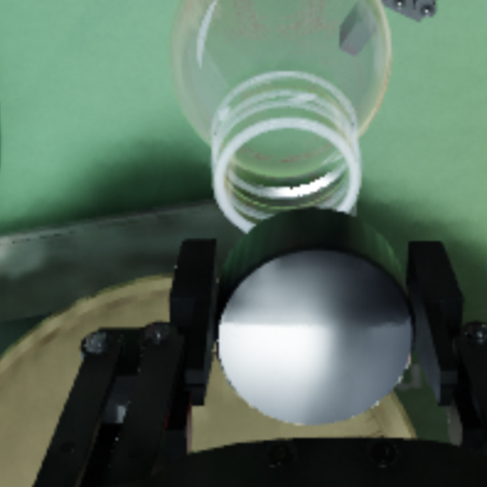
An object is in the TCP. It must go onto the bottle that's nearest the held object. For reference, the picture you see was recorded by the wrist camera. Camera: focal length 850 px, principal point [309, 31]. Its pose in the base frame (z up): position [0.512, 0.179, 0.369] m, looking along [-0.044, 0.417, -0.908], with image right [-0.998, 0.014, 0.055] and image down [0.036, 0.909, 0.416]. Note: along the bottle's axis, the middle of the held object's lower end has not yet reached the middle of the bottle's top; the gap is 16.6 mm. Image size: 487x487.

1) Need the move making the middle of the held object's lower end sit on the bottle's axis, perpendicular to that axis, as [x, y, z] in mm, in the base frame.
[4.2, -17.0, 0.0]
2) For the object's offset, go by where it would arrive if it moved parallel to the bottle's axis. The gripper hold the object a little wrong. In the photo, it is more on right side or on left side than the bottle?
Right side
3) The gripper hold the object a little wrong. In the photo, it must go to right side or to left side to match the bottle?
Left side
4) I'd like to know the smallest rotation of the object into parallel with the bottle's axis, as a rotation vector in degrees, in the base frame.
[-12, 0, 0]
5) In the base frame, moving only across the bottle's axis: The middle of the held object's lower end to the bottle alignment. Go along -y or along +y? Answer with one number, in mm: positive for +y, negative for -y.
-17.0
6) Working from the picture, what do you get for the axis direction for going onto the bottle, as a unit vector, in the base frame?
[0.00, 0.00, -1.00]
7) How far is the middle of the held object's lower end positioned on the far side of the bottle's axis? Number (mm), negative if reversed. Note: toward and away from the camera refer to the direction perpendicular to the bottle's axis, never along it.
17.1
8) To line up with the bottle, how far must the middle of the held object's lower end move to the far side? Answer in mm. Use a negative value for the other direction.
-17.1
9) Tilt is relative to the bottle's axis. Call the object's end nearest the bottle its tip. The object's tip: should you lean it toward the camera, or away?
toward
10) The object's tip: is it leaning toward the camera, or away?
away
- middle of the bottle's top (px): [287, 184]
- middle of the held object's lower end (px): [311, 293]
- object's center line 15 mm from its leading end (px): [314, 331]
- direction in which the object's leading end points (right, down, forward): [-0.05, -0.21, 0.98]
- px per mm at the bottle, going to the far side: 3.7
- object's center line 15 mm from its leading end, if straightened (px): [315, 345]
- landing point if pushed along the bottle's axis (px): [307, 244]
